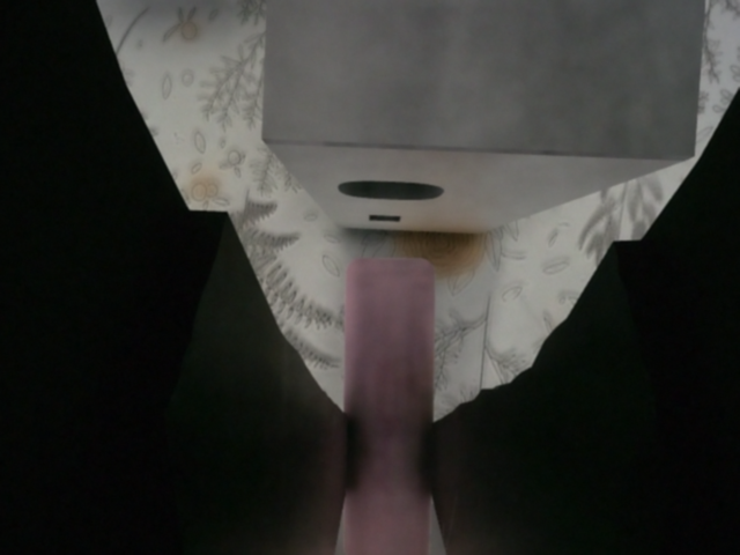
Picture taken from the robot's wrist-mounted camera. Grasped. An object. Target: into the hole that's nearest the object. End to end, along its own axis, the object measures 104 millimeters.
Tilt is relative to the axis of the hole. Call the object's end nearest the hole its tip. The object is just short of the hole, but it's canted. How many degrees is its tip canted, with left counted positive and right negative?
+2°
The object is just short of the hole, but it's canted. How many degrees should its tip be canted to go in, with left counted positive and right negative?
-2°
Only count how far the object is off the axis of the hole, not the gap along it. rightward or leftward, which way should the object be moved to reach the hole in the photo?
leftward
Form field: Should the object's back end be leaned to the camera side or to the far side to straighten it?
The back end should be leaned 4° to the camera side.
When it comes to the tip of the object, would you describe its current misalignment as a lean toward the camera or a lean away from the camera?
Toward
